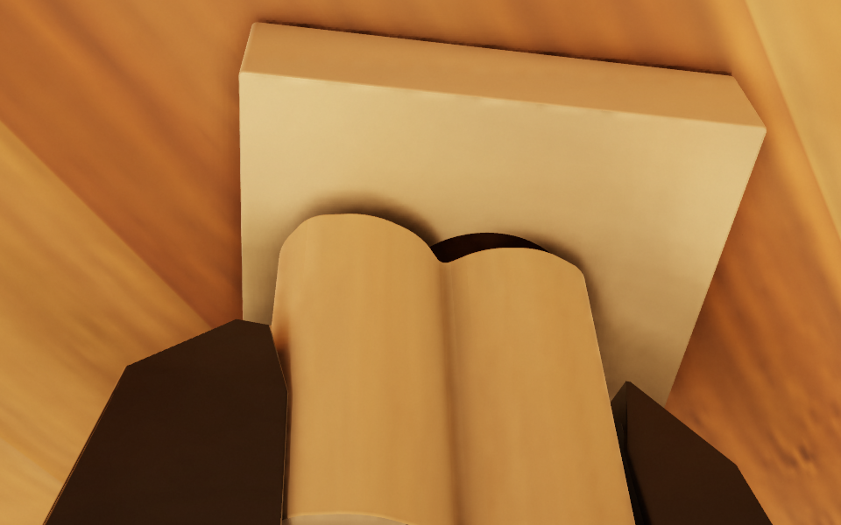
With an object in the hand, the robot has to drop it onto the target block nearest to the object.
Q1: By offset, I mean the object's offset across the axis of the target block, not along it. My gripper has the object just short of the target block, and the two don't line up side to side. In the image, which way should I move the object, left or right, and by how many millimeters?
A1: Right, 5.9 mm
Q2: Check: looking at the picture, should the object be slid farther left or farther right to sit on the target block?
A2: Farther right
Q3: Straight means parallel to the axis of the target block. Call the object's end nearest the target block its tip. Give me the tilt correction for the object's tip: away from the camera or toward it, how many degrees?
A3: Away from the camera, 7.7°
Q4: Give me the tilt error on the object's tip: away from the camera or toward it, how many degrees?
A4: Toward the camera, 7.7°
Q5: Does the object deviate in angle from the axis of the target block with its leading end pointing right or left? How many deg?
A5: right, 0.7°
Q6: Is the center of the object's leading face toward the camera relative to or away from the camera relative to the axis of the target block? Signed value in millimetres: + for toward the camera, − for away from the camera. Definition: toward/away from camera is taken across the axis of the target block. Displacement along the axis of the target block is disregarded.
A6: 0.4
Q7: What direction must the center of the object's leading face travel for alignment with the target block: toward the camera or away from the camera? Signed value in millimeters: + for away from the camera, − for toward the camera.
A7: 0.4
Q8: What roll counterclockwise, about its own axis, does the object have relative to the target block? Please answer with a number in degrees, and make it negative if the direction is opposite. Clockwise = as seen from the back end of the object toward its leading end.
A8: -11.0
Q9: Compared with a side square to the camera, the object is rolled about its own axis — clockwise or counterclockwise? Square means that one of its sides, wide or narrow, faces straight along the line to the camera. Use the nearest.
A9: clockwise
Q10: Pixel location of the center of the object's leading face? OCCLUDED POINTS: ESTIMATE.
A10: (412, 325)
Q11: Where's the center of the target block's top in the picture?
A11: (476, 307)
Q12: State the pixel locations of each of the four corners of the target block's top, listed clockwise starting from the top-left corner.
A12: (237, 72), (779, 117), (642, 470), (242, 454)
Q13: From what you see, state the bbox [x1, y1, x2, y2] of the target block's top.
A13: [237, 72, 779, 470]
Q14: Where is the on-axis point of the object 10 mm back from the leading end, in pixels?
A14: (415, 418)
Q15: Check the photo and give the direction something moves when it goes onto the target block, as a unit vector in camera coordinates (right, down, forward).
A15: [-0.04, -0.61, 0.79]
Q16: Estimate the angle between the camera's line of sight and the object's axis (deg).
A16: 50.2°
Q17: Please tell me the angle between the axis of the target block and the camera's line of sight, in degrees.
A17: 41.7°
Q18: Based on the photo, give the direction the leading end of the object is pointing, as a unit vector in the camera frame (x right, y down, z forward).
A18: [-0.04, -0.71, 0.70]
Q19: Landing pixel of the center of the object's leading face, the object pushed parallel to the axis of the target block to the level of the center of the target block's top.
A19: (412, 309)
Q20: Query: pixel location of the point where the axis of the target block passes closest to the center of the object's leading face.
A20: (478, 324)
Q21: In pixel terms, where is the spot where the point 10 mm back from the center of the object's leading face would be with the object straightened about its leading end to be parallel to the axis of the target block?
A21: (415, 408)
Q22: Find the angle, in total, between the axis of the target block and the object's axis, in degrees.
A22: 7.8°
